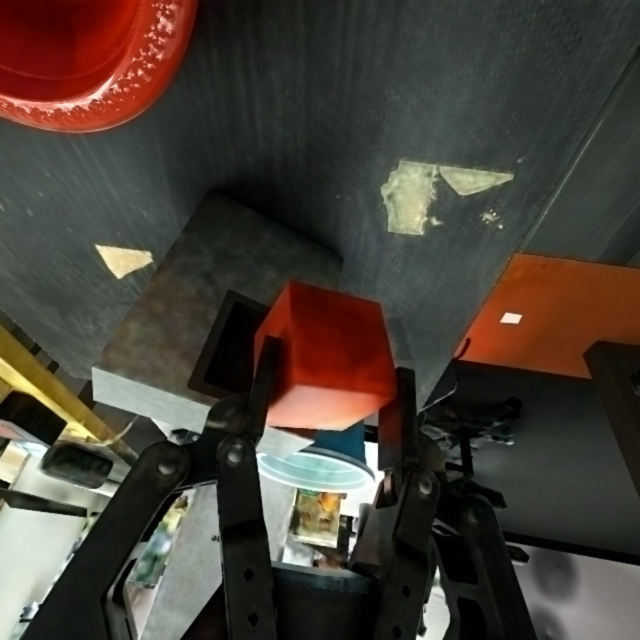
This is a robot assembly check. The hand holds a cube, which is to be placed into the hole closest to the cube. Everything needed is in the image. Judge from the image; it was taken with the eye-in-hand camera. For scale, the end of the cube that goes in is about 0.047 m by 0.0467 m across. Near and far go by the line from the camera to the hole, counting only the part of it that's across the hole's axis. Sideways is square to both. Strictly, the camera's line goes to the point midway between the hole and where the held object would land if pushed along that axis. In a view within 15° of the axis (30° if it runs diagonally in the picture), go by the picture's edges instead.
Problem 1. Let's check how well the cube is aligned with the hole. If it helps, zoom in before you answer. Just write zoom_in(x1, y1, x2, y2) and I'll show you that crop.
zoom_in(120, 170, 450, 500)
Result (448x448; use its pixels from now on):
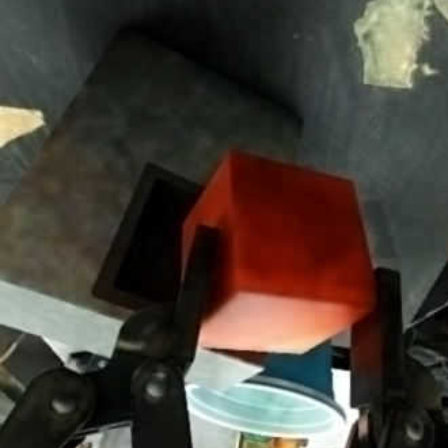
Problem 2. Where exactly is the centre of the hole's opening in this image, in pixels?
(198, 252)
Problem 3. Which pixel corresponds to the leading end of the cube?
(241, 288)
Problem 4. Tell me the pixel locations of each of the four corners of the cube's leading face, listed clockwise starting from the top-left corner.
(181, 223), (289, 242), (302, 354), (178, 347)
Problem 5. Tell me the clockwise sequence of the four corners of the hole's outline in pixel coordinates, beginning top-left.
(156, 176), (266, 225), (245, 334), (110, 286)
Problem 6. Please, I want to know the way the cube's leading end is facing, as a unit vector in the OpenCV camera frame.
[-0.46, 0.52, 0.72]
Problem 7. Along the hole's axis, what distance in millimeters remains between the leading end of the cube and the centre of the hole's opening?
7 mm
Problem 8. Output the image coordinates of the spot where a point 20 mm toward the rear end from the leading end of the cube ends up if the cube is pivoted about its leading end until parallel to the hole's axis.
(265, 266)
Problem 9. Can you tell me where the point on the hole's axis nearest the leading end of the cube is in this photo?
(205, 244)
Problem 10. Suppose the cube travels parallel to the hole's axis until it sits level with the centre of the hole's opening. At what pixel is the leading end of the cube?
(233, 294)
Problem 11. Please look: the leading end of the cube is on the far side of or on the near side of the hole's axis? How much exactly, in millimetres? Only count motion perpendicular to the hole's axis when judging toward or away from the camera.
3 mm to the near side
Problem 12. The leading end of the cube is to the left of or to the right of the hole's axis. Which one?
right
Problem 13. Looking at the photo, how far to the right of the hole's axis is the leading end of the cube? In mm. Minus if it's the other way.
21
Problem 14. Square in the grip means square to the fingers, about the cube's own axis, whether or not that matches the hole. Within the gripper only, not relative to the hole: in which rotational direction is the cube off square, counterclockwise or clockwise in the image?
Counterclockwise
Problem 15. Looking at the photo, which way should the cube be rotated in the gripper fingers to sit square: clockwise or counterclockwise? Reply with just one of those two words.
clockwise
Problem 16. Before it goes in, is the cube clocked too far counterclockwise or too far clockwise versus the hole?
counterclockwise
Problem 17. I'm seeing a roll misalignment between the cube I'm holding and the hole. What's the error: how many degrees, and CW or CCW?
14° CCW
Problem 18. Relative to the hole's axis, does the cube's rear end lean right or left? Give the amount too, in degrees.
1° left
